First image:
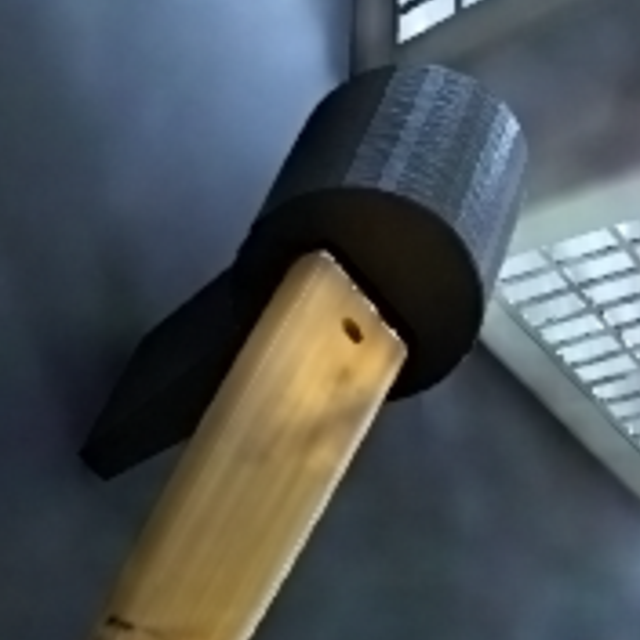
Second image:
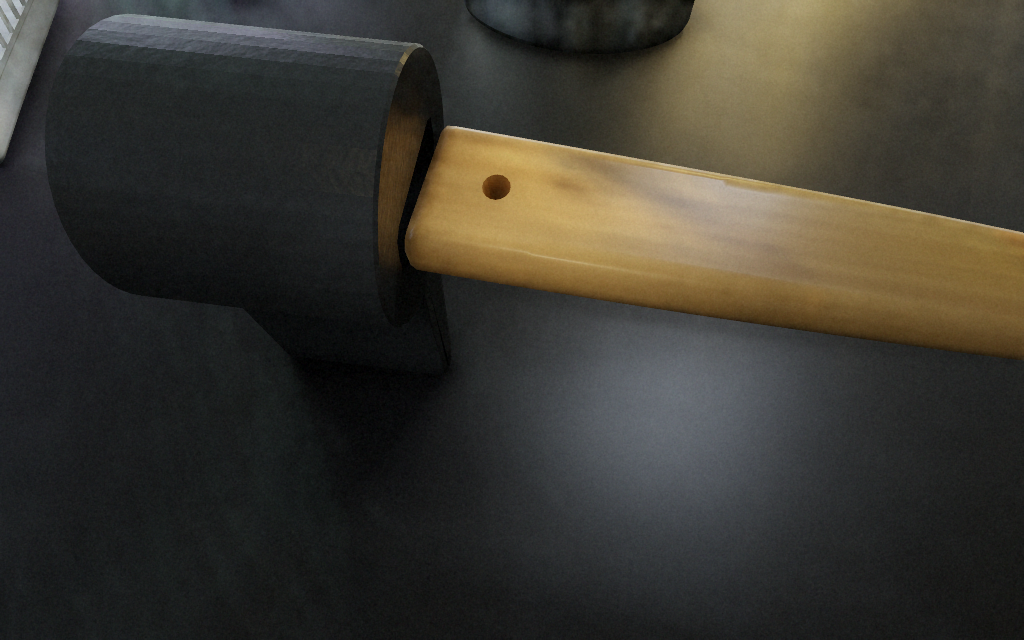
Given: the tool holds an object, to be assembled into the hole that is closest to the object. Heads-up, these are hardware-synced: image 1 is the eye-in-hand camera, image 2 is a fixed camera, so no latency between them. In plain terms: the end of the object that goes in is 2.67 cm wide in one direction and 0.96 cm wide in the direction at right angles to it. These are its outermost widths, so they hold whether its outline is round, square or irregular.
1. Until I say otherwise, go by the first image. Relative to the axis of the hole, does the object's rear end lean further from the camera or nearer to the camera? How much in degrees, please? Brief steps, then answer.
Leading end at (350, 306)
50 mm back along its center line: (273, 454)
If it were straight, that would be at (277, 475)
The difference has a component of 17.4 px nearer to the camera
At about 4.67 px/mm, that's 17.4 / 4.67 = 3.7 mm
Its rear end leans asin(3.7 / 50) = 4° that way, so its leading end points further from the camera
=> Nearer, 4 degrees

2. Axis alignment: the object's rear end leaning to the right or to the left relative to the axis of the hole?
Left
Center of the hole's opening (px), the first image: (352, 302)
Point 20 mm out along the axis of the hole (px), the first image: (325, 366)
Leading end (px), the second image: (424, 194)
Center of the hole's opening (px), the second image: (417, 193)
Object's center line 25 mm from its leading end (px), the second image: (568, 215)
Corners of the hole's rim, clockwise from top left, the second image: (430, 110), (436, 154), (405, 279), (394, 242)
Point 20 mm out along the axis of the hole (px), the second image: (533, 206)
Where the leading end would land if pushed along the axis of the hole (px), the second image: (417, 193)
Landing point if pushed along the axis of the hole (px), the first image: (352, 303)
